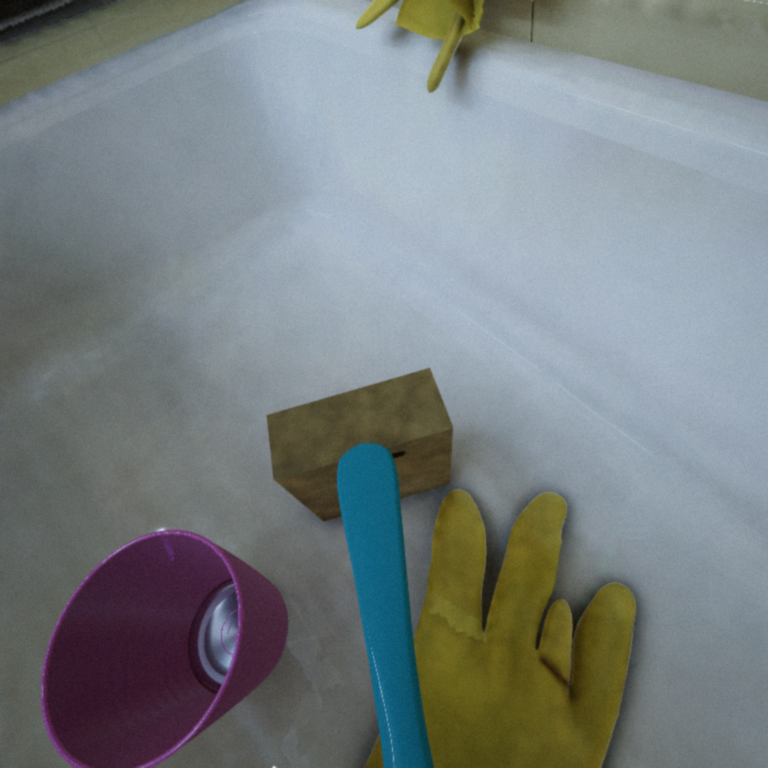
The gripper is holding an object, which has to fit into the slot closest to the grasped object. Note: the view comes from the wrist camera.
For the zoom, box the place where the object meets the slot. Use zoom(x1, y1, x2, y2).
zoom(200, 330, 550, 680)
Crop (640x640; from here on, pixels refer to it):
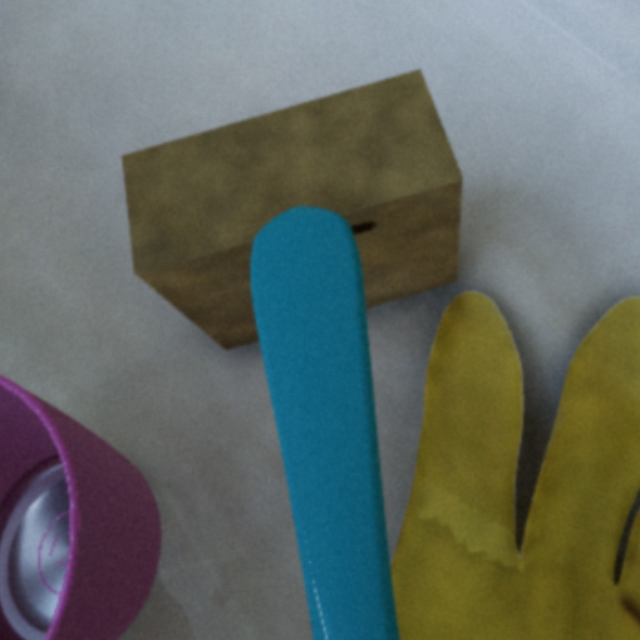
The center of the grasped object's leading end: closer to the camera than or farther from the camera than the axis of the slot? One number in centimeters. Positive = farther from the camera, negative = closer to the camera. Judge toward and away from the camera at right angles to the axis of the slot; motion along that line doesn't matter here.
-2.3
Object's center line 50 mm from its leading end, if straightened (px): (356, 450)
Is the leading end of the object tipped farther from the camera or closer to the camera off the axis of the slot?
Farther
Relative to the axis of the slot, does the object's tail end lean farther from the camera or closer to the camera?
Closer
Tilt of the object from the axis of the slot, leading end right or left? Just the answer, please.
Right
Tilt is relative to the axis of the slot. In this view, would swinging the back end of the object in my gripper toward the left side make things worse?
Yes
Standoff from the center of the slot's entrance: 0.2 cm
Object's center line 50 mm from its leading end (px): (329, 439)
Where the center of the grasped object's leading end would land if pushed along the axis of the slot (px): (295, 205)
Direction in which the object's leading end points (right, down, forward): [-0.15, -0.68, 0.72]
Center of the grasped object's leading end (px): (297, 212)
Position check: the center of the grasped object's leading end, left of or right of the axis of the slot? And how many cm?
Left, 0.6 cm
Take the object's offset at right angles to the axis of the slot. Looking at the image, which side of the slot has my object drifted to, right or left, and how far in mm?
Left, 6 mm
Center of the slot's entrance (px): (330, 236)
